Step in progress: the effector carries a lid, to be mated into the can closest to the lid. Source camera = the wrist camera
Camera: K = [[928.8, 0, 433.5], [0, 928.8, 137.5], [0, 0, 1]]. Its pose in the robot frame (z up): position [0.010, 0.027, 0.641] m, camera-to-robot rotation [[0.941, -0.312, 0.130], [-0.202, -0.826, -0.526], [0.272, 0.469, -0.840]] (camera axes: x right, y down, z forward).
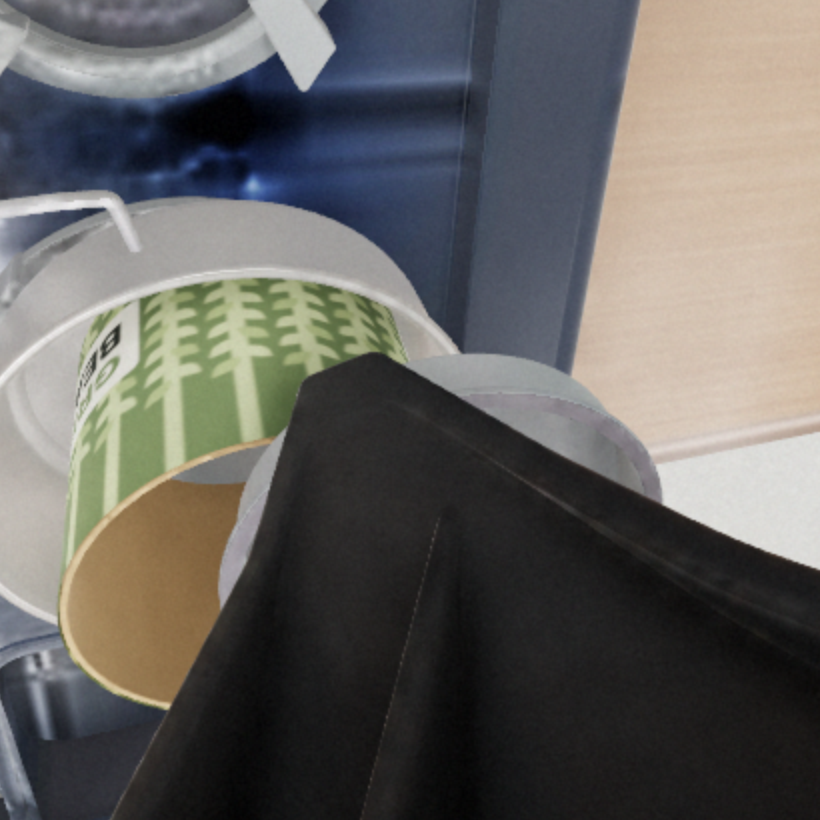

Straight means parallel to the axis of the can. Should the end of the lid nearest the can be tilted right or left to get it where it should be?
left
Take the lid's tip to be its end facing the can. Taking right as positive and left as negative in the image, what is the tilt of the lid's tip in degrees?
4°
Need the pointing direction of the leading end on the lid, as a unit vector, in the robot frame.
[0.06, -0.01, -1.00]
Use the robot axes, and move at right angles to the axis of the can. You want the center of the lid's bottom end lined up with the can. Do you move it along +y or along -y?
-y
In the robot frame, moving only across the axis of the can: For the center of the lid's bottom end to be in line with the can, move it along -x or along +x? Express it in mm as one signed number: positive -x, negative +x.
+27.6
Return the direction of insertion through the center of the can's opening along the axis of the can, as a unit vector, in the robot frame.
[0.00, 0.00, -1.00]
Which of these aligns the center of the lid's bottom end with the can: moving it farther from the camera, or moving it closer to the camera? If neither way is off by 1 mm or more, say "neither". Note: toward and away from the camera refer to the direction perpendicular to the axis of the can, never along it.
farther
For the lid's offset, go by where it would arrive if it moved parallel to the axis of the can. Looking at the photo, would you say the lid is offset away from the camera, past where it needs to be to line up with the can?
No
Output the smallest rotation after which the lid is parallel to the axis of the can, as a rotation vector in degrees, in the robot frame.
[1, 3, 0]
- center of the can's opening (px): (274, 583)
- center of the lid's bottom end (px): (435, 502)
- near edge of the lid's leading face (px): (412, 358)
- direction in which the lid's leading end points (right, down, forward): [-0.21, -0.48, 0.85]
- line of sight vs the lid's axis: 52 degrees
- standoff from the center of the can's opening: 4.1 mm
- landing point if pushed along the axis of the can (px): (428, 480)
